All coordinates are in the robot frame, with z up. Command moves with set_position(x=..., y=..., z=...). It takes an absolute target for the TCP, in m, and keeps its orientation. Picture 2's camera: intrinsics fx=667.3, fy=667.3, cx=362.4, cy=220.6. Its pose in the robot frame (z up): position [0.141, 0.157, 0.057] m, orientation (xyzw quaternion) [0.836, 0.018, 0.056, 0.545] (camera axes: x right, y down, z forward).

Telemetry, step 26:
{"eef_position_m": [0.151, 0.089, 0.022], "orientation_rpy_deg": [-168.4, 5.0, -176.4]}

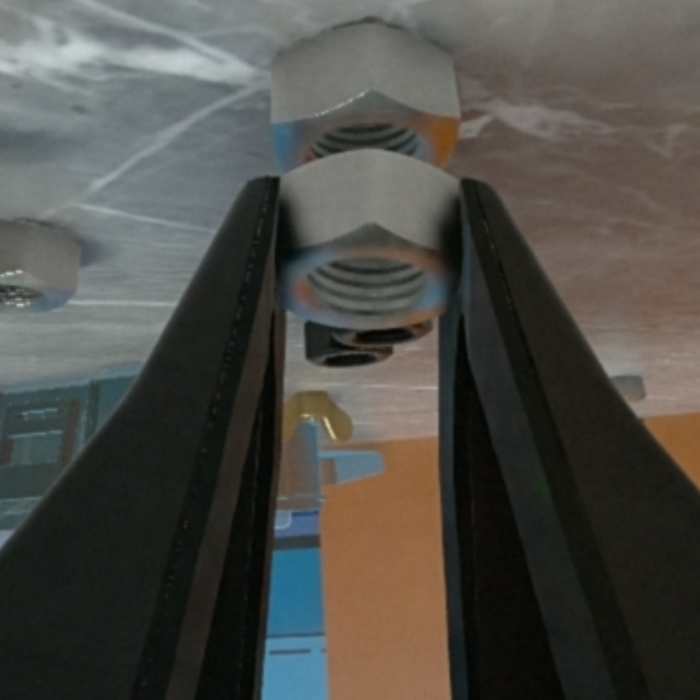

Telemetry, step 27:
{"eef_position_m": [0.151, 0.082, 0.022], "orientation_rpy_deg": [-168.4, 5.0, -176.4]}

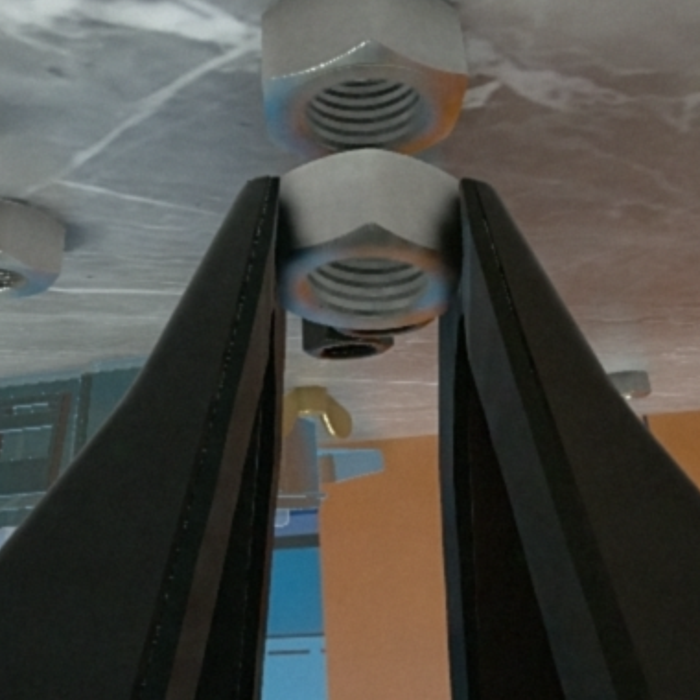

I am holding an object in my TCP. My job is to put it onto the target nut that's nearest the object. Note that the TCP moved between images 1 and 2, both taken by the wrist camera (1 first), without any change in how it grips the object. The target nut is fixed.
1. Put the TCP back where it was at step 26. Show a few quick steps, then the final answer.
Now at [0.151, 0.082, 0.022]
Move by [0.000, 0.007, 0.000]
x: 0.151 + 0.000 = 0.151
y: 0.082 + 0.007 = 0.089
z: 0.022 + 0.000 = 0.022
=> set_position(x=0.151, y=0.089, z=0.022)
